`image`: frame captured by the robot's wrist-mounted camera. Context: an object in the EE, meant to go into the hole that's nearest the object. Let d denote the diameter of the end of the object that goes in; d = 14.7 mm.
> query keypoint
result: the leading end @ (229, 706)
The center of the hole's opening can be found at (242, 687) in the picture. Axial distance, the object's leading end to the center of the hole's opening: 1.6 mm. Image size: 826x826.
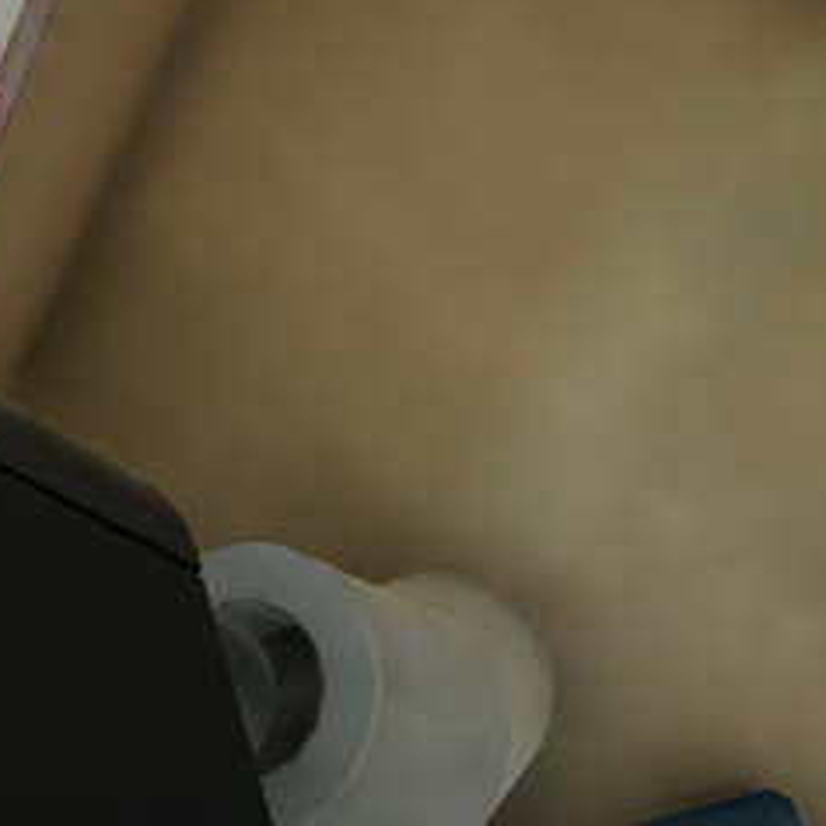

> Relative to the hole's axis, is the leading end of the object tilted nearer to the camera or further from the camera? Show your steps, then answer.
Leading end at (229, 706)
10 mm back along its center line: (149, 679)
If it were straight, that would be at (172, 687)
The difference has a component of 26.4 px further from the camera
At about 10.17 px/mm, that's 26.4 / 10.17 = 2.6 mm
Its rear end leans asin(2.6 / 10) = 15° that way, so its leading end points nearer to the camera
So: nearer
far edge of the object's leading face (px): (177, 688)
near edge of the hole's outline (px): (320, 713)
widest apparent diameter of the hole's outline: 181 px
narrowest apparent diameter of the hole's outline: 156 px
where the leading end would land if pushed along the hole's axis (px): (238, 709)
